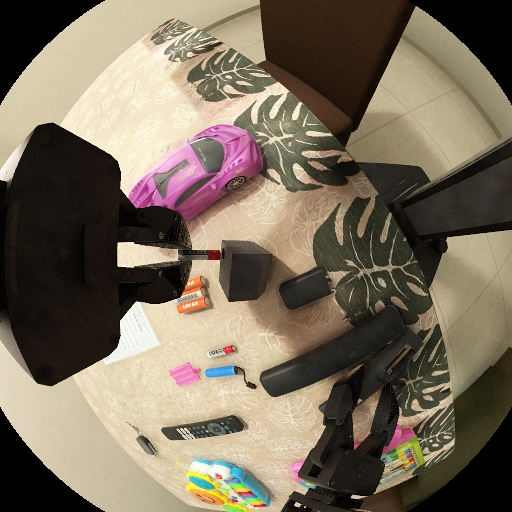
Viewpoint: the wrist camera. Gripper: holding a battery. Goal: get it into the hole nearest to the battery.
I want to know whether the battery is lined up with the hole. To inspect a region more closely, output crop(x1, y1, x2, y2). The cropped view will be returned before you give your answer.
crop(150, 190, 250, 290)
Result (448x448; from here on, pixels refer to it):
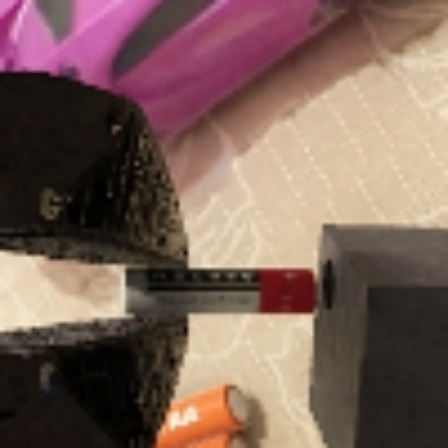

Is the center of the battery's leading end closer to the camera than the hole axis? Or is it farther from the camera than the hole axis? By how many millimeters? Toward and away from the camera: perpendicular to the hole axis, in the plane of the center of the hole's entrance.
Can't tell exactly from this view: somewhere between 21.0 mm closer and 1.0 mm closer. A closer look or another angle would help.

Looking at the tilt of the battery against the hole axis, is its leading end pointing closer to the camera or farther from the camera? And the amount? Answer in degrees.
farther, 1 degree

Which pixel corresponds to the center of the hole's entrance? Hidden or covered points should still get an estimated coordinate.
(328, 284)

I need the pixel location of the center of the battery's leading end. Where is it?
(317, 291)

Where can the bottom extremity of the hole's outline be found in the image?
(328, 309)

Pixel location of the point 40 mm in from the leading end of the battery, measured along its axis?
(142, 292)

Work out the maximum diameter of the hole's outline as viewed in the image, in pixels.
51 px

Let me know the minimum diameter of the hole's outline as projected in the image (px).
12 px

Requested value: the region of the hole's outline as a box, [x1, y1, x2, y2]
[322, 258, 334, 309]

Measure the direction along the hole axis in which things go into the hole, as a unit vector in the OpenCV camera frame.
[0.92, 0.00, 0.38]

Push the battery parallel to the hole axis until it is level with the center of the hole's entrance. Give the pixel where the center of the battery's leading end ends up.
(332, 291)

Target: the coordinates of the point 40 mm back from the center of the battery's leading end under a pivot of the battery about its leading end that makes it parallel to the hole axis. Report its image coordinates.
(142, 292)
